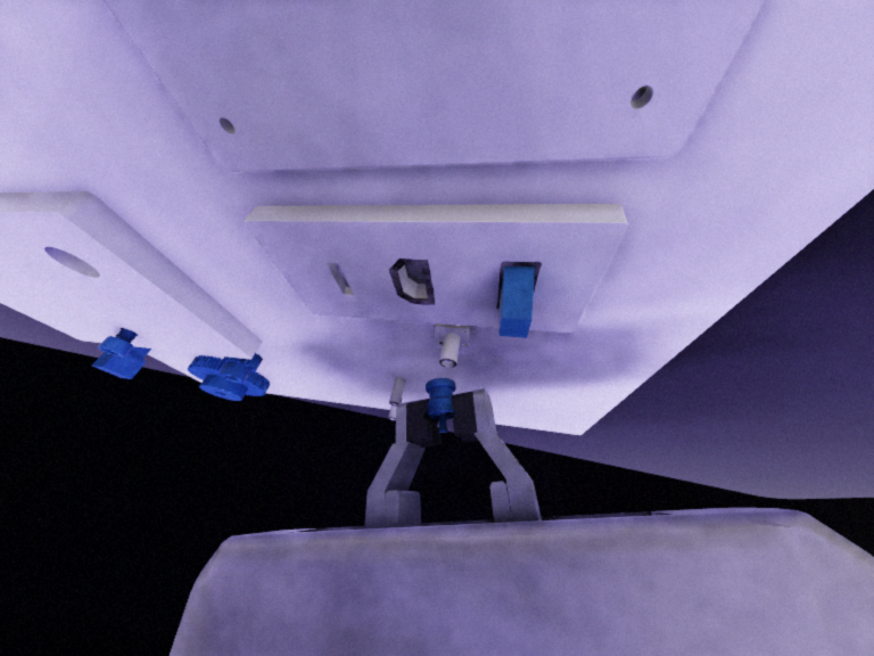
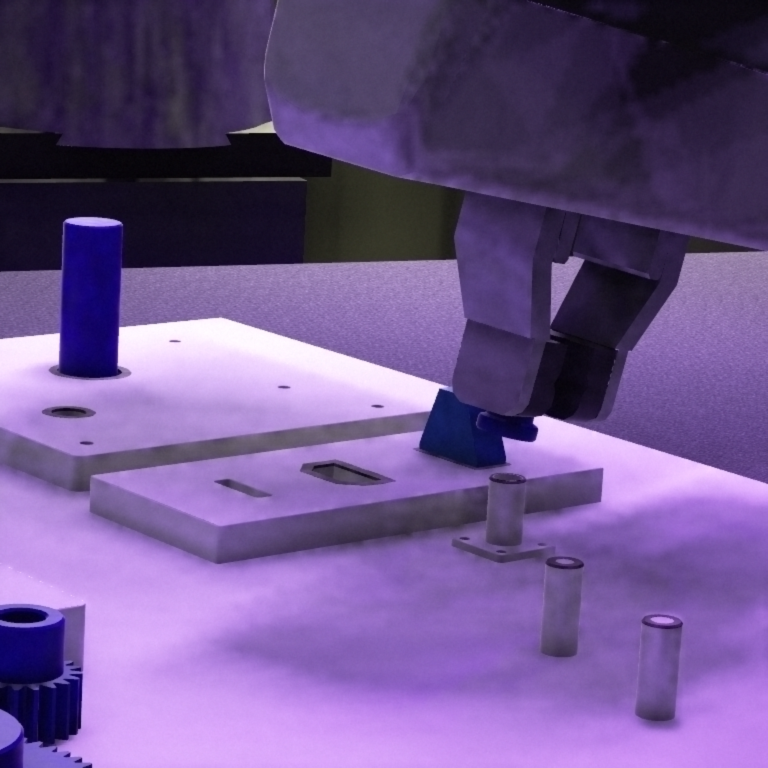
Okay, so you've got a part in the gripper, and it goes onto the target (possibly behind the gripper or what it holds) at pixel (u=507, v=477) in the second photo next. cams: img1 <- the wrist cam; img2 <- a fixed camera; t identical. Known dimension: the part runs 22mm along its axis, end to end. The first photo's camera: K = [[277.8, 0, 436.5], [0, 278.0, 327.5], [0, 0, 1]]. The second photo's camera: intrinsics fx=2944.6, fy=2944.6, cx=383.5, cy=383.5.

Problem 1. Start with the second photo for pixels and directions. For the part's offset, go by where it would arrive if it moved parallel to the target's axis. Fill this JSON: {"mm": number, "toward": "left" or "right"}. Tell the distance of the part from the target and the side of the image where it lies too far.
{"mm": 1, "toward": "left"}
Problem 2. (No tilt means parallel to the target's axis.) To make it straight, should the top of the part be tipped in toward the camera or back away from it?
It should be tipped 7 degrees in toward the camera.
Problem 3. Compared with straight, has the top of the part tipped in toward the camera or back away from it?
It has tipped 7 degrees back away from the camera.
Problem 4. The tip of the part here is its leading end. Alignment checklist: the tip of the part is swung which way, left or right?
left
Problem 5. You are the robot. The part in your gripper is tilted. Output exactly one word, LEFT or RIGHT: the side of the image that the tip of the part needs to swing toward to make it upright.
RIGHT
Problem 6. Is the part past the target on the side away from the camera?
No
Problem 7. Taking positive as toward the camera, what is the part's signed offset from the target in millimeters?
+2 mm
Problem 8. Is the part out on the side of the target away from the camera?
No
